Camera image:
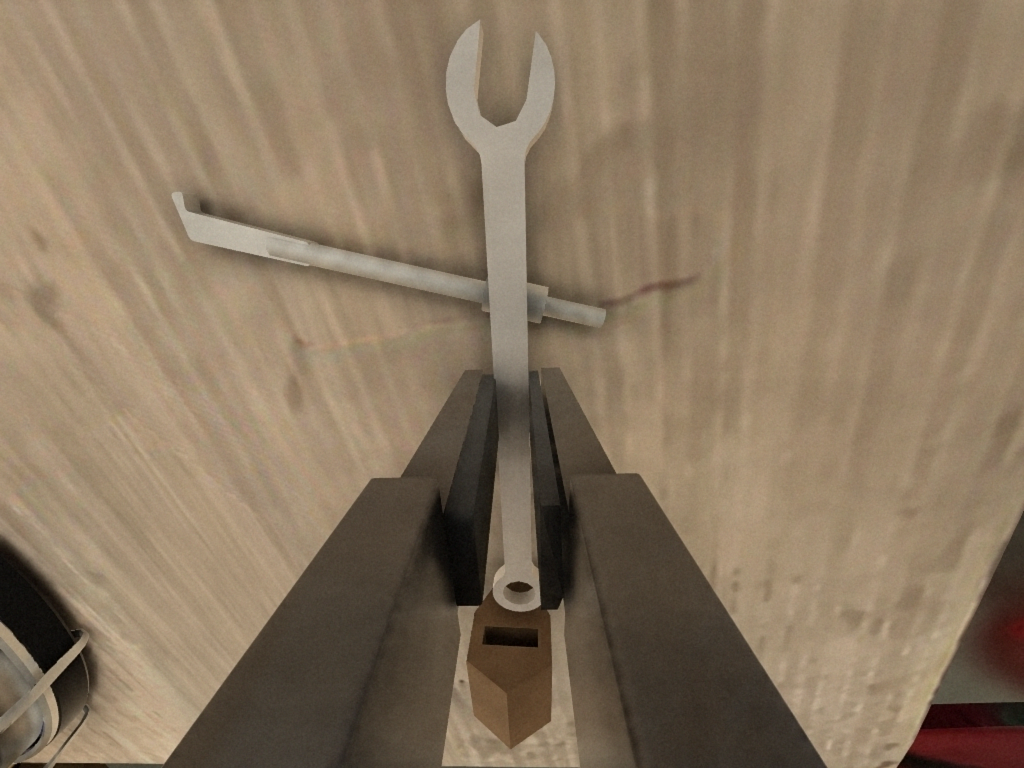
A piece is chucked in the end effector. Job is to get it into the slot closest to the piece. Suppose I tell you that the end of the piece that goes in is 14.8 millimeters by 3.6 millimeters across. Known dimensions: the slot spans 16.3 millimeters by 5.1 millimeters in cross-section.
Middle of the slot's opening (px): [510, 636]
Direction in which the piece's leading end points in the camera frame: [0.04, 0.93, 0.36]
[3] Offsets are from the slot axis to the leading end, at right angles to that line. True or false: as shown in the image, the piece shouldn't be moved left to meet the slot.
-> False
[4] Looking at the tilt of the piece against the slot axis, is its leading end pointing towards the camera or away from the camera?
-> Towards
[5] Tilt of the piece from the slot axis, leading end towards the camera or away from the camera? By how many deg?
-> 2° towards
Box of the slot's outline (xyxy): [482, 626, 537, 647]
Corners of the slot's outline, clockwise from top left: [484, 626], [537, 628], [537, 647], [482, 644]
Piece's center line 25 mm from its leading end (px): [517, 539]
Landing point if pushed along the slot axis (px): [521, 629]
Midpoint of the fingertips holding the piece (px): [513, 401]
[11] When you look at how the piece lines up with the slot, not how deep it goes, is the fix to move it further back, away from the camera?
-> No
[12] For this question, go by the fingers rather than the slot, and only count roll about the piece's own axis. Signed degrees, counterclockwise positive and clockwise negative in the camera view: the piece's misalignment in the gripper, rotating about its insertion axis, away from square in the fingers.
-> -2°
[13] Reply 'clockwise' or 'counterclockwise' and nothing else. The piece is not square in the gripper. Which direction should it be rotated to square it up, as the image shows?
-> counterclockwise
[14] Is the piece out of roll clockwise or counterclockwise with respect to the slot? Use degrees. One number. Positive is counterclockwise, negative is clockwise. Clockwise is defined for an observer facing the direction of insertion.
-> +1
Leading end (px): [520, 605]
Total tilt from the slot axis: 2°
